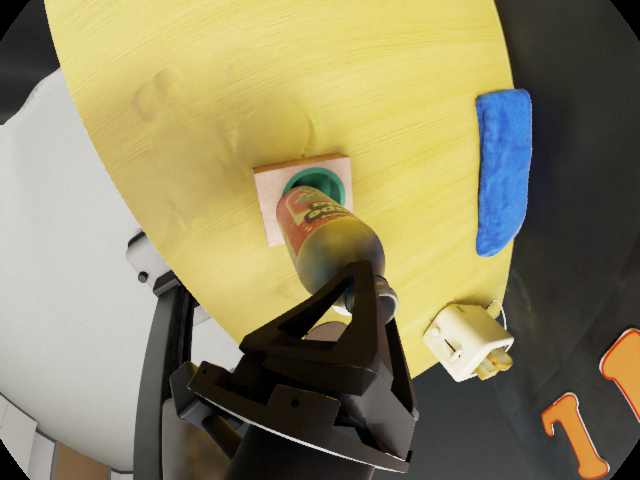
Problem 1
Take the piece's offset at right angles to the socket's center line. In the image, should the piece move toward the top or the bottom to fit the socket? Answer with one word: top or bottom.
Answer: top

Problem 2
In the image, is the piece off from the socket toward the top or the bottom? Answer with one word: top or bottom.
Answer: bottom

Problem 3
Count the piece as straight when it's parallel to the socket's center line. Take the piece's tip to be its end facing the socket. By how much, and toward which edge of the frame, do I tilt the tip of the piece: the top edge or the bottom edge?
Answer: 5° toward the top edge

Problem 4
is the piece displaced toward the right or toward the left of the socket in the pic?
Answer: toward the left

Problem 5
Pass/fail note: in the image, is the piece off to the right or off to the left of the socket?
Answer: Off to the left

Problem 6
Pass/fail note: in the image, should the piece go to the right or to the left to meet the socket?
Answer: To the right

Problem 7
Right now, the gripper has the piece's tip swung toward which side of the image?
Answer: Right

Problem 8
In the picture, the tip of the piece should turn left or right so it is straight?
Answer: left

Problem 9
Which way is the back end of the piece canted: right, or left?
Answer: It's canted left.
